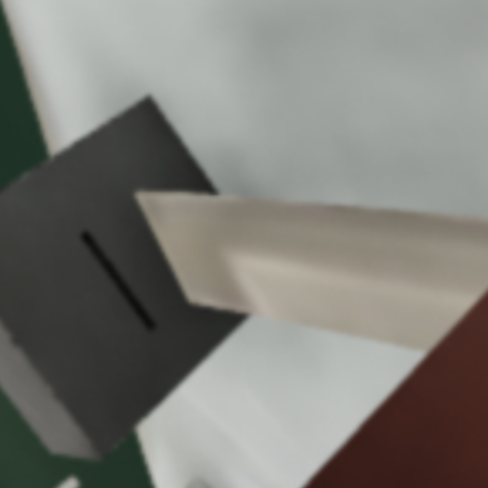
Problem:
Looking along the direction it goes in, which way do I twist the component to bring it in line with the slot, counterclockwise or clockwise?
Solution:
Twist it 4.1° counterclockwise.
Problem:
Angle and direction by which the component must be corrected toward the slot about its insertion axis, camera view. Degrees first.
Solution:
4.1° counterclockwise
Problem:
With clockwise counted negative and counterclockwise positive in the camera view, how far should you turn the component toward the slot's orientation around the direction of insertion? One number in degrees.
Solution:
+4.1°
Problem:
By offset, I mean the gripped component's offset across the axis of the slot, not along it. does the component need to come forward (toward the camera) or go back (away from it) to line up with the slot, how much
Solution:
forward, 3 mm
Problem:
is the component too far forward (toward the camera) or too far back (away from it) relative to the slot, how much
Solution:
too far back, 3 mm
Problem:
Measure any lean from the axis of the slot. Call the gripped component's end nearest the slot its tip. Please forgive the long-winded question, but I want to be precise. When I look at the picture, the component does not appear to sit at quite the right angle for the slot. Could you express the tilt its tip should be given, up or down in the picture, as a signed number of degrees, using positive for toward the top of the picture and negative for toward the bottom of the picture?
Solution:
-12.6°
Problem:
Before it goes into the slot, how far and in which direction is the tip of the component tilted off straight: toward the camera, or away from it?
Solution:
3.9° toward the camera
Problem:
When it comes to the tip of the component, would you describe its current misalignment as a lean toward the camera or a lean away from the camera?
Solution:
Toward
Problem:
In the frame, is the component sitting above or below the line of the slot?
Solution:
Above
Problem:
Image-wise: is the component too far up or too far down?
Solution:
Too far up
